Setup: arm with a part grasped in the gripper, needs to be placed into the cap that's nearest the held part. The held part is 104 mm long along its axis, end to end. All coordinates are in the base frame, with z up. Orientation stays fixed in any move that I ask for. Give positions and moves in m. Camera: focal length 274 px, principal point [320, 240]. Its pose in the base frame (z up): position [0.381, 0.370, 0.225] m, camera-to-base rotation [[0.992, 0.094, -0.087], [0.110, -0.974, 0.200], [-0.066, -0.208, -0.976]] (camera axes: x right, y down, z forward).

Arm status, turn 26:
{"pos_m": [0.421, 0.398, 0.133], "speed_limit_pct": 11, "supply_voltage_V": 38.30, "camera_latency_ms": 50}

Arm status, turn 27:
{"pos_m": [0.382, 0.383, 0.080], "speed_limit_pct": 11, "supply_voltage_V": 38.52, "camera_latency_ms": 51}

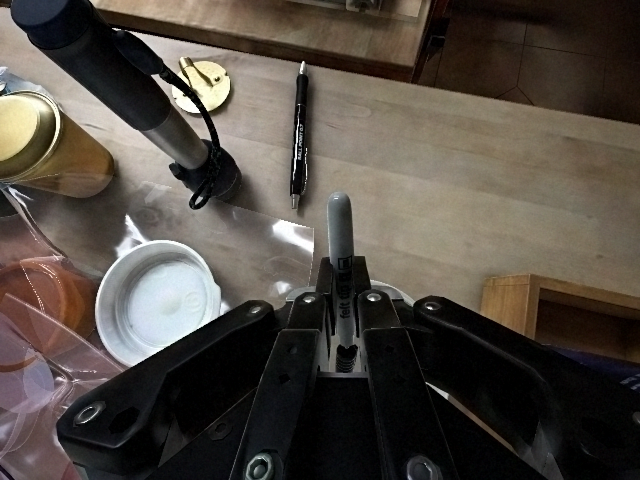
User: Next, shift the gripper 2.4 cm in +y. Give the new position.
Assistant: [0.382, 0.407, 0.080]

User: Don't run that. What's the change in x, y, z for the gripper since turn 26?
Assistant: [-0.039, -0.015, -0.053]
